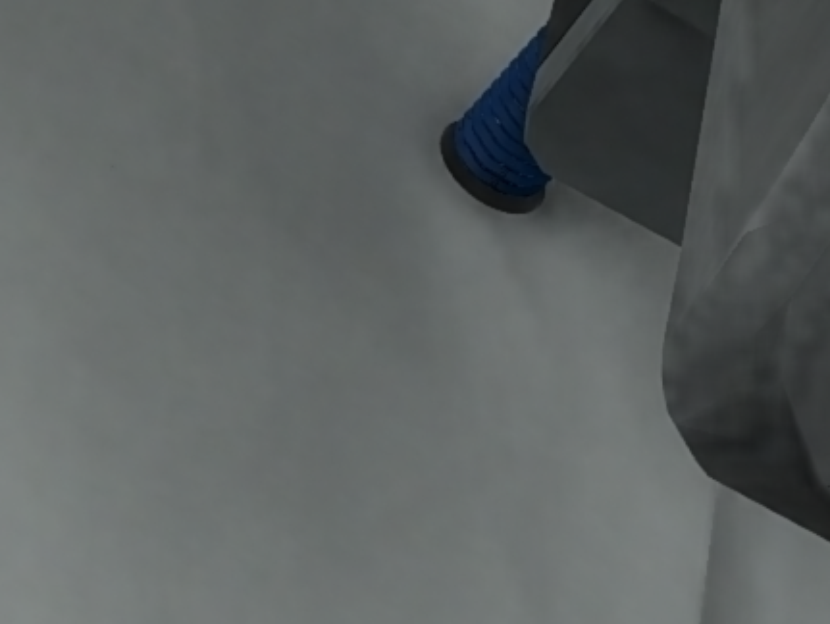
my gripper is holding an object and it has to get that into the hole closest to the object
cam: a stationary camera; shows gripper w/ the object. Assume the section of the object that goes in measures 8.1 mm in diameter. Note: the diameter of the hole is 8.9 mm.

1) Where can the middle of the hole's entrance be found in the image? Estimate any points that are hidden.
(493, 165)
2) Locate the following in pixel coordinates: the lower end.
(498, 156)
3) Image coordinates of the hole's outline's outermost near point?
(471, 193)
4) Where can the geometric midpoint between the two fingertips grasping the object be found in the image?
(631, 45)
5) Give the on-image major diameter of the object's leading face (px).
109 px
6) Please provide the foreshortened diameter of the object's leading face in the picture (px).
66 px
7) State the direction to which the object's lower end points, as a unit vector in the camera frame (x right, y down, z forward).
[-0.59, 0.54, 0.60]
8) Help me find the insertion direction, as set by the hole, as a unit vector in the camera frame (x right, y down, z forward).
[-0.57, 0.59, 0.57]
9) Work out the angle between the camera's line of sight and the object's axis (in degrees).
52 deg
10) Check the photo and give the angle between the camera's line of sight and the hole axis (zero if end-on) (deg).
54 deg
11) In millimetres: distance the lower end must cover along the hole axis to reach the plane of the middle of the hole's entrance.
0.9 mm
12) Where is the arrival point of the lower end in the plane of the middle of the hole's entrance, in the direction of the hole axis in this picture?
(492, 164)
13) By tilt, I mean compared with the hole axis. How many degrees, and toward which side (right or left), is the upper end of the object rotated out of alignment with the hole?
3° to the right
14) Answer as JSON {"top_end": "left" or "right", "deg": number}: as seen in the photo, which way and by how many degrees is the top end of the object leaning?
{"top_end": "right", "deg": 3}
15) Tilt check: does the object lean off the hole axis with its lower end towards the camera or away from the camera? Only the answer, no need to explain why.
away
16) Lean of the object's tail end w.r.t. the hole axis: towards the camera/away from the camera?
towards
